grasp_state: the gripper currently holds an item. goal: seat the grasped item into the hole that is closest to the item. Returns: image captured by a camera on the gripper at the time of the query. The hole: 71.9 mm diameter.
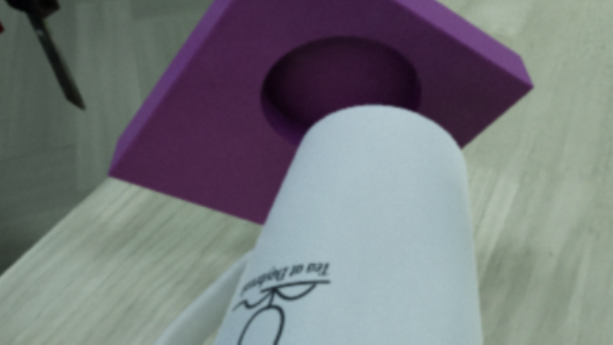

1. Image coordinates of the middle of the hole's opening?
(342, 100)
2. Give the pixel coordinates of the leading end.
(383, 165)
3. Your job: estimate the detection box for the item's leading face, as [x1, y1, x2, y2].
[302, 102, 465, 218]
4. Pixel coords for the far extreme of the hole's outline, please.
(349, 153)
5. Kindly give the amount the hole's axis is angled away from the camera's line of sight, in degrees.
43.1°
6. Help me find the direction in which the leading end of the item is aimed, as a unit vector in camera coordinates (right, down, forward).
[0.09, -0.65, 0.76]
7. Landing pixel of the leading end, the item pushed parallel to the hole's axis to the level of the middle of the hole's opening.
(374, 101)
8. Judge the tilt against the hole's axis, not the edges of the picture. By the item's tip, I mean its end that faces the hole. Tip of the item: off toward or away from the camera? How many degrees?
Away, 4.3°
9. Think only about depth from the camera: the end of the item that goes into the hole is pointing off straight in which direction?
Away from the camera
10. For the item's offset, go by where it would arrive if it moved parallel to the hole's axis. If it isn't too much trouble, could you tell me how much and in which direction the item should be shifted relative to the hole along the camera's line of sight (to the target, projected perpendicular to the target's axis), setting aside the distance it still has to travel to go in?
3.1 mm toward the camera
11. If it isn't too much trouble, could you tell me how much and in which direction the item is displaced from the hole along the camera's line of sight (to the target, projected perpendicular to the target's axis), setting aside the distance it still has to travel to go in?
3.1 mm away from the camera
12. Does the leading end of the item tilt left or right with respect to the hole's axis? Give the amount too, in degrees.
right, 13.2°
